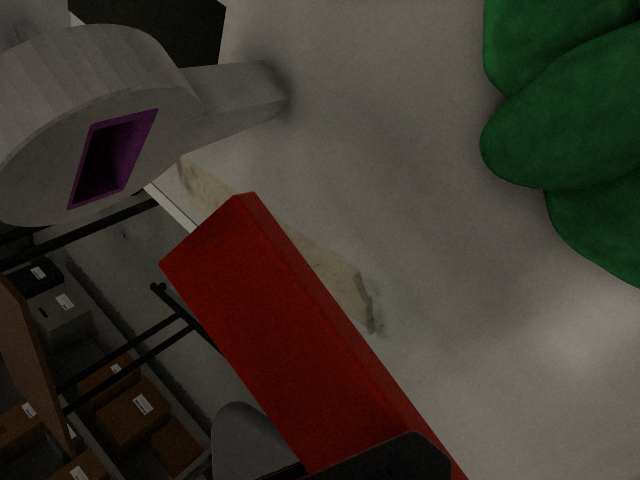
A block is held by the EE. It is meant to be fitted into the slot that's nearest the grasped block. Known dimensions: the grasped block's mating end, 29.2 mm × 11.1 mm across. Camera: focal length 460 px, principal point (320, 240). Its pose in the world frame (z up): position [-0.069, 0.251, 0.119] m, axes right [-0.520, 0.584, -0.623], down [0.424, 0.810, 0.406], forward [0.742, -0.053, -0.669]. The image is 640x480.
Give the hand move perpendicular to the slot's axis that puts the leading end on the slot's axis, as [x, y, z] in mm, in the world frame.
[5.1, 0.0, 8.7]
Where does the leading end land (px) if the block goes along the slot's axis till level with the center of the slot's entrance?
(144, 142)
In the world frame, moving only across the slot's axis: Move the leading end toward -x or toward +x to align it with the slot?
+x
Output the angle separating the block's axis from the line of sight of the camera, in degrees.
78.2
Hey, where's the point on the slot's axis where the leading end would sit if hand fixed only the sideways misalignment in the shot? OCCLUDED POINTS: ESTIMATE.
(169, 249)
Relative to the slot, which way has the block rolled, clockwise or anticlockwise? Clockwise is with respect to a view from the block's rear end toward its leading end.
Clockwise
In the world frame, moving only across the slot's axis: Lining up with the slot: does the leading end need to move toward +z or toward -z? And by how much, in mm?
8.7 mm +z
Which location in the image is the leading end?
(204, 226)
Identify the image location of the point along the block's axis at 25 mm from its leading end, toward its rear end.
(263, 306)
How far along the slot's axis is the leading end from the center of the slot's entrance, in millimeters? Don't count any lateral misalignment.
26.6 mm
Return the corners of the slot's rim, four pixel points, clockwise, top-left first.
(93, 130), (152, 115), (121, 187), (71, 205)
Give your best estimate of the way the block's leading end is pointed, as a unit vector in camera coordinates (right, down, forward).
[-0.60, -0.80, 0.04]
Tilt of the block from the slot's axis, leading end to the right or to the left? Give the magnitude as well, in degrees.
1.1 degrees left
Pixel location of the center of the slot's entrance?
(109, 163)
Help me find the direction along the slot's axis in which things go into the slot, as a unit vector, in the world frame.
[0.00, -1.00, 0.00]
